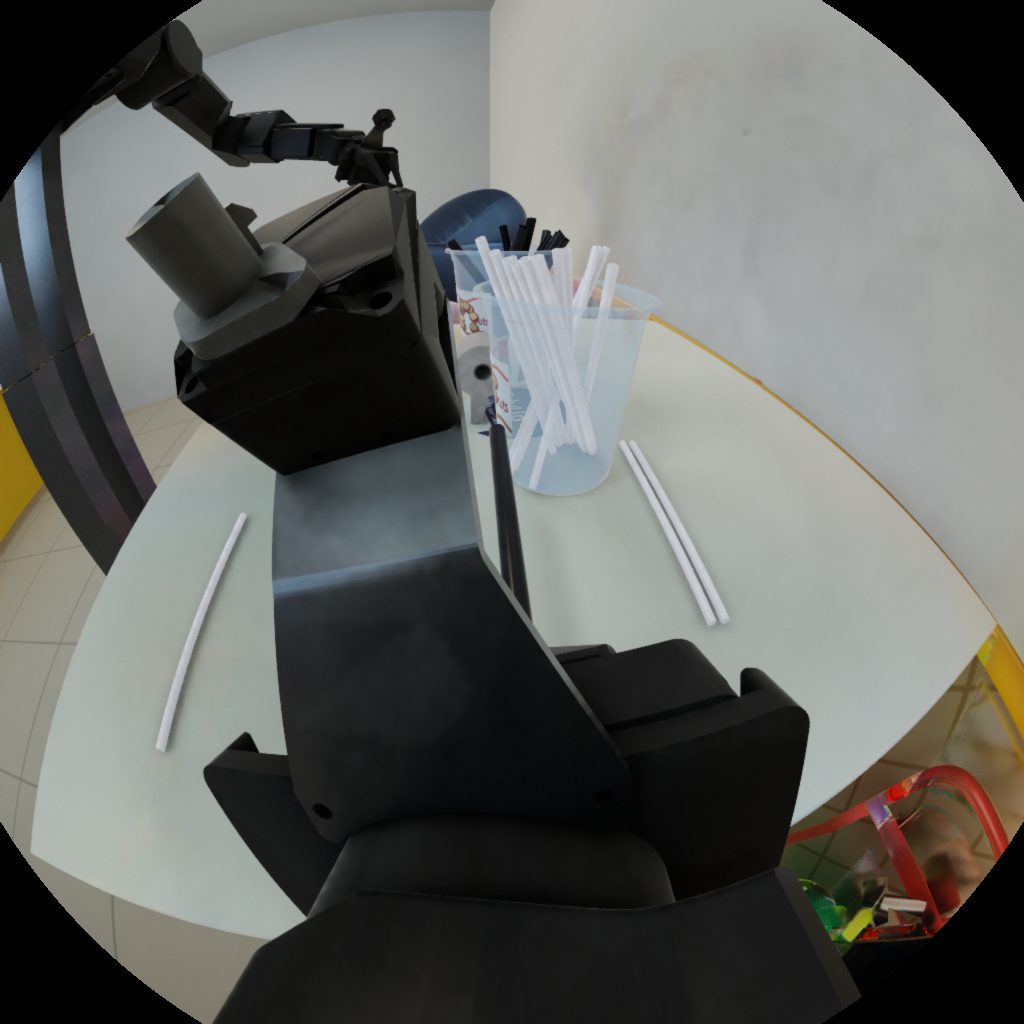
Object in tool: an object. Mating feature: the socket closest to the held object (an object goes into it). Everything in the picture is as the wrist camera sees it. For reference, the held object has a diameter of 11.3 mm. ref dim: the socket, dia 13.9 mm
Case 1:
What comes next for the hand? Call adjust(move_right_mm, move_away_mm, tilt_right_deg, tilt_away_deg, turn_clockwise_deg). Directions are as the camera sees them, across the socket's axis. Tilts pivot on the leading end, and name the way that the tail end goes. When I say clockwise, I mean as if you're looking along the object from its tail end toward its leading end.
adjust(-5.9, -0.3, 1, 0, 0)

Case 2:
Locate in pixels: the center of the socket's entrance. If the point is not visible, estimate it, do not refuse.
(482, 372)

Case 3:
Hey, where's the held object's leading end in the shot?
(497, 430)

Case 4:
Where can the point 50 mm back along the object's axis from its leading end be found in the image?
(501, 472)

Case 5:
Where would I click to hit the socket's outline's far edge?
(483, 379)

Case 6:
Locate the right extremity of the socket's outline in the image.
(490, 371)

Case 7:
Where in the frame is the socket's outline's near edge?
(481, 365)

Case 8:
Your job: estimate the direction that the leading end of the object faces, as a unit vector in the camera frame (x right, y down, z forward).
[-0.08, -0.65, 0.75]

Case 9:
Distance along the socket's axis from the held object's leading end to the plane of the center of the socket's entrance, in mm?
Hard to tell at this size: about 102 to 142 mm. A closer look would help.

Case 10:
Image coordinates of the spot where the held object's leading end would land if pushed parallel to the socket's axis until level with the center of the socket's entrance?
(488, 371)

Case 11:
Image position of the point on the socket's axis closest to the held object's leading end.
(488, 431)
